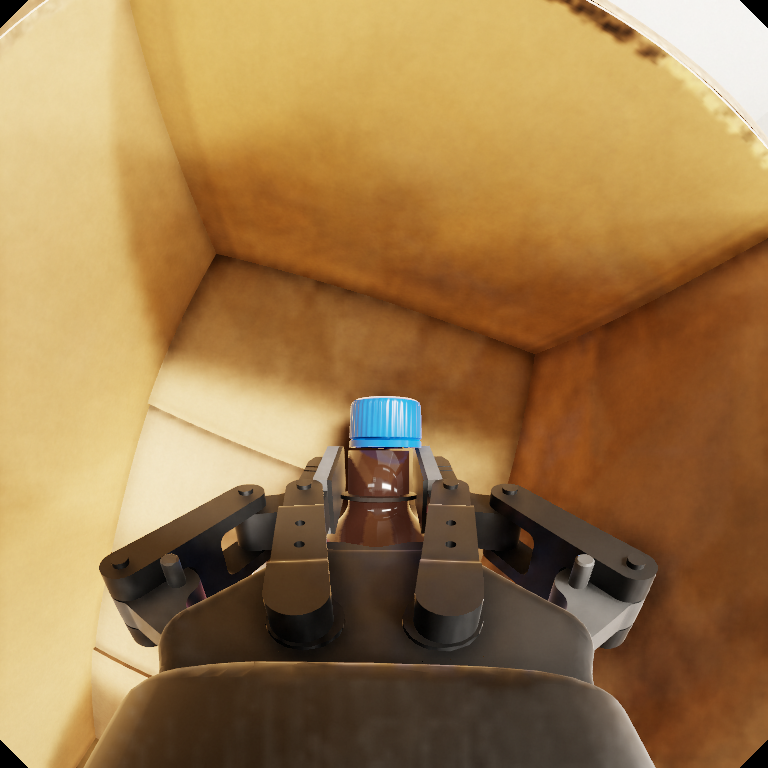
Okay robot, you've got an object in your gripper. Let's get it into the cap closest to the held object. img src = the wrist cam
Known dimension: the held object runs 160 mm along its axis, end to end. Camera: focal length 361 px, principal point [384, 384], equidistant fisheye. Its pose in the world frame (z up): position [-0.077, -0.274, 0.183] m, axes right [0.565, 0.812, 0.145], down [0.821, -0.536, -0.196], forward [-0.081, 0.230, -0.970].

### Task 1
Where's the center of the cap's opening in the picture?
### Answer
[385, 447]

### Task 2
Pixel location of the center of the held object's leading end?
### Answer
[378, 450]

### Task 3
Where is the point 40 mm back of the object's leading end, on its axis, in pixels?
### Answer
[378, 544]

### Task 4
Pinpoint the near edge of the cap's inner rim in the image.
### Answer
[385, 446]

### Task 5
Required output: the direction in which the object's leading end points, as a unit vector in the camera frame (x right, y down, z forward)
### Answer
[0.00, -0.98, 0.20]

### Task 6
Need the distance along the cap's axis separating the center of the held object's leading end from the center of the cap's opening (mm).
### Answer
1.3 mm

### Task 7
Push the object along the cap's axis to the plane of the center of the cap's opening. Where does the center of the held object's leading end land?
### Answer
[378, 447]

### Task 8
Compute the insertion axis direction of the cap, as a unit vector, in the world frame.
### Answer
[-0.81, 0.58, 0.00]

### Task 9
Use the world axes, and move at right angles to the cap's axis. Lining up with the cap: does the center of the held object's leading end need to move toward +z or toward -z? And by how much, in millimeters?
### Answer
Hard to tell from this view: somewhere between 8.0 mm -z and 4.0 mm +z. A closer look or another angle would help.

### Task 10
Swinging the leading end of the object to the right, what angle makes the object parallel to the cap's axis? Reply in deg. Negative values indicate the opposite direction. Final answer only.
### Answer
0.5

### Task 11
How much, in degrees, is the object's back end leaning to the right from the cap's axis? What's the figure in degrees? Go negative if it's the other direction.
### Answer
0.5

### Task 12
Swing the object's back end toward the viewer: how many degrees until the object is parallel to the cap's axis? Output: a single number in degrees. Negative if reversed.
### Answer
-0.1

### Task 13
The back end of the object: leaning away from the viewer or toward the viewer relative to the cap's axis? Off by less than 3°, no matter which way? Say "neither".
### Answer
neither

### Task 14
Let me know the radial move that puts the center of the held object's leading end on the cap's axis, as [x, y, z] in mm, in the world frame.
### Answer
[1.6, 2.2, 0.5]

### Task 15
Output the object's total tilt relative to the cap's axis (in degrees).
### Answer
0.5°
